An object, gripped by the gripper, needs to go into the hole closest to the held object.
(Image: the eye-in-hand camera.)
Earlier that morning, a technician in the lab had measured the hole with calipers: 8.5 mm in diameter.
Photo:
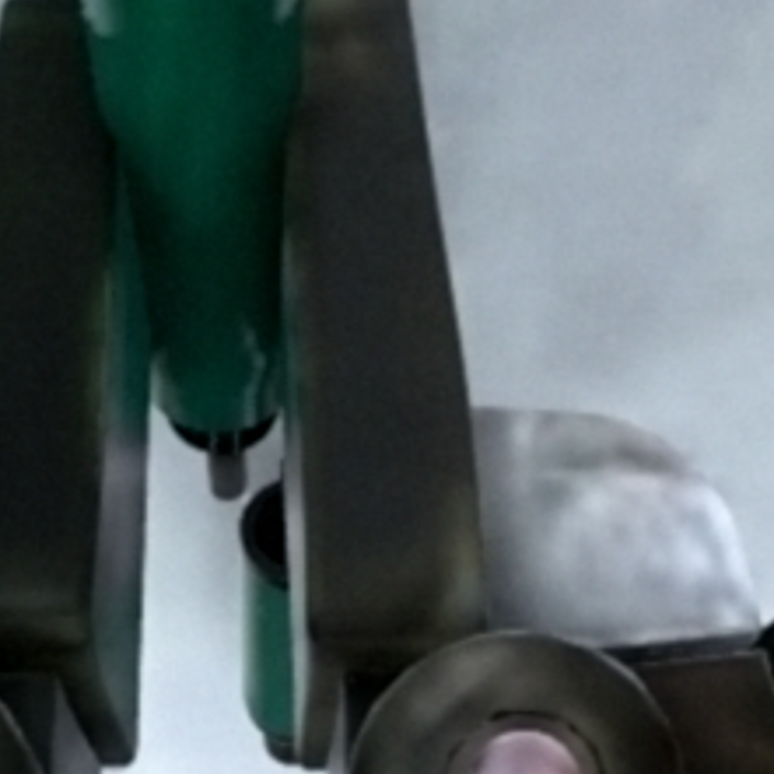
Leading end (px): (228, 483)
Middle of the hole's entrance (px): (301, 527)
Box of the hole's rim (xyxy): [254, 487, 349, 567]
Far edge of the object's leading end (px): (228, 465)
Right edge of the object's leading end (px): (247, 483)
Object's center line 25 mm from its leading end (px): (218, 342)
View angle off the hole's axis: 30°
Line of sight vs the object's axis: 22°
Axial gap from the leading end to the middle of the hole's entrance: 13.4 mm
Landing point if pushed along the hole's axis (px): (231, 561)
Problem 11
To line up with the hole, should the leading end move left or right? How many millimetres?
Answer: 6.2 mm right
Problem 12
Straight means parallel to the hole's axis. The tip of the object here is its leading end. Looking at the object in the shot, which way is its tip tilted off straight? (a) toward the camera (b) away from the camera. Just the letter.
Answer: b
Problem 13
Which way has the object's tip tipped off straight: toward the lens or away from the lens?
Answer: Away from the lens, by 10°.
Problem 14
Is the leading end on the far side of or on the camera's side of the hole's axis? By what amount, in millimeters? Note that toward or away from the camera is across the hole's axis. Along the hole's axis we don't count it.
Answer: 3.4 mm to the camera's side
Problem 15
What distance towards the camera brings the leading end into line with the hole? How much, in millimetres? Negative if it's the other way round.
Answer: -3.4
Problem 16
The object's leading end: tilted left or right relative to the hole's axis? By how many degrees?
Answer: 0°
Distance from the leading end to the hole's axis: 7.1 mm
